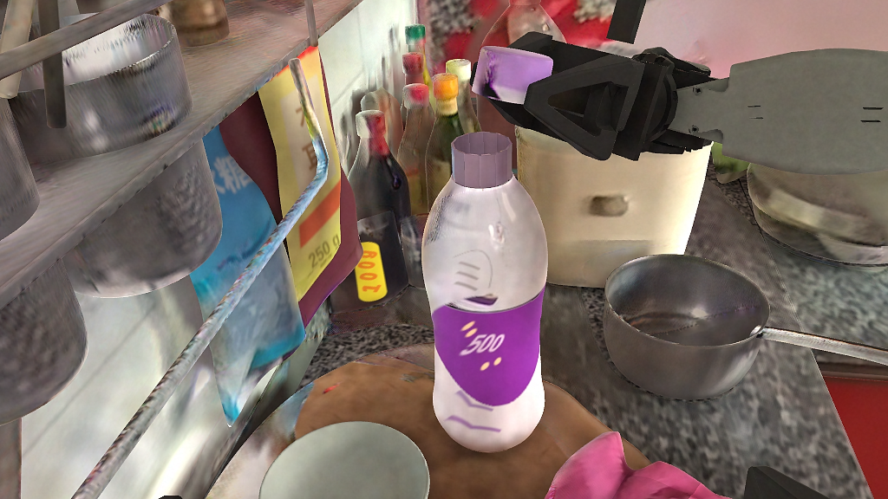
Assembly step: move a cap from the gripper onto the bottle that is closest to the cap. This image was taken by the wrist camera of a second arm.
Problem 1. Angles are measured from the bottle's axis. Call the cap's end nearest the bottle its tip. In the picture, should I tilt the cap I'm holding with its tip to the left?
No
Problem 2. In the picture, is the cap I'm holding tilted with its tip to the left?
Yes
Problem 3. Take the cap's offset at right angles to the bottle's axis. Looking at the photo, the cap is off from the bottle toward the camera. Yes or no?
Yes
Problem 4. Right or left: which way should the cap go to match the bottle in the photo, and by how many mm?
Left, 18.6 mm
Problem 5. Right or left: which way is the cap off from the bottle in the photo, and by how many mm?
Right, 18.6 mm
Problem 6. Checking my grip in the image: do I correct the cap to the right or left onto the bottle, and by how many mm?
Left, 18.6 mm
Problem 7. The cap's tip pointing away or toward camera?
toward
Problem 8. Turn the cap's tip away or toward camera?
away
